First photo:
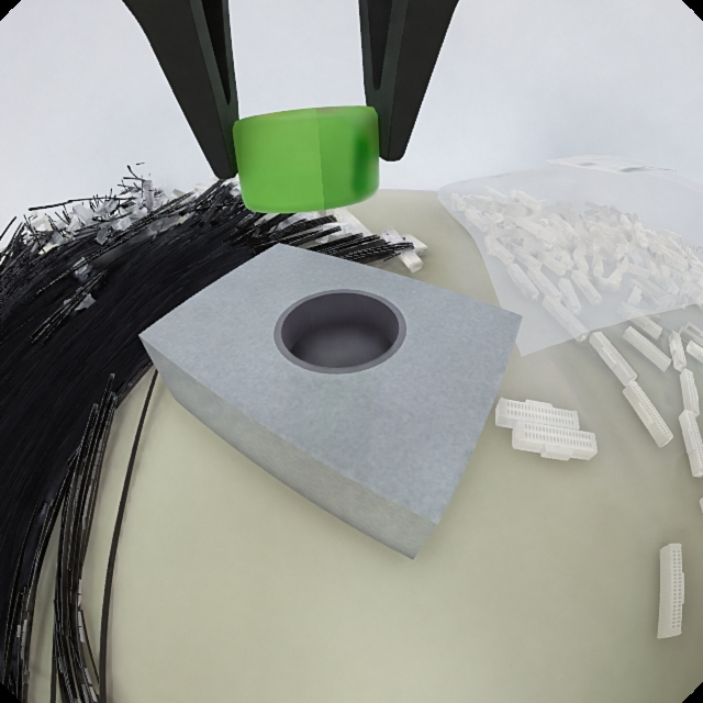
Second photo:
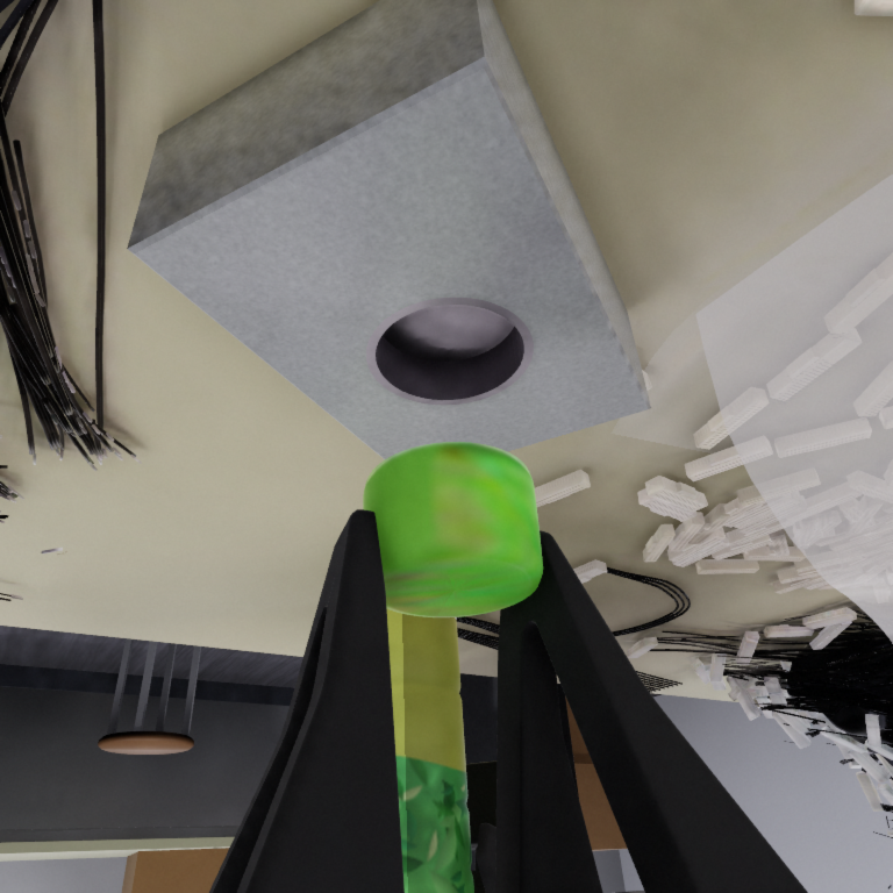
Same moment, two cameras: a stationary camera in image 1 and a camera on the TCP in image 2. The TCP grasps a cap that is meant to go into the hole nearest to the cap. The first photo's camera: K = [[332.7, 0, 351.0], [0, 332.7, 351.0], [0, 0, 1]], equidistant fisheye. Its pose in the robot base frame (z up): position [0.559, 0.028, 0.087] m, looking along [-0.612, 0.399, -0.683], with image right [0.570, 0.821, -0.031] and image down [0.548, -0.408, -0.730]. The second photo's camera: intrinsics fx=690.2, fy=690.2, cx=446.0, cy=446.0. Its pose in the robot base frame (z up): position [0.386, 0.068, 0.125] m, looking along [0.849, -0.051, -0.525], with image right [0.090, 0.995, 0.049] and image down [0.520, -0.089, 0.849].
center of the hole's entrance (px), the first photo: (339,325)
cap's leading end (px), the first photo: (311,193)
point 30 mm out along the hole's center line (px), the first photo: (332,216)
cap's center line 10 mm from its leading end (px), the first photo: (307,149)
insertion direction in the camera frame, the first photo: [0.03, 0.73, 0.68]
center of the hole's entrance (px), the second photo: (450,356)
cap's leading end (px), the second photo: (448,488)
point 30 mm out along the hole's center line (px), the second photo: (458,480)
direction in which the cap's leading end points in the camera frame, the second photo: [-0.05, -0.83, 0.55]
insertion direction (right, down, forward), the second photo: [-0.05, -0.85, 0.53]
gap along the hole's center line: 34.6 mm
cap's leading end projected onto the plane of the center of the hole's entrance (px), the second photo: (439,339)
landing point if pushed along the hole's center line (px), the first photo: (323,316)

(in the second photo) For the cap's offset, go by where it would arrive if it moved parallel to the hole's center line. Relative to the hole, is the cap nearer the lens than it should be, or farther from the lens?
Nearer

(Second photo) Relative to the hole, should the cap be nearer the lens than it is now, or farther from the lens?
Farther

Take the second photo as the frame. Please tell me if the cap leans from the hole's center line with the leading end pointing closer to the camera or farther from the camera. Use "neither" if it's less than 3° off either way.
neither
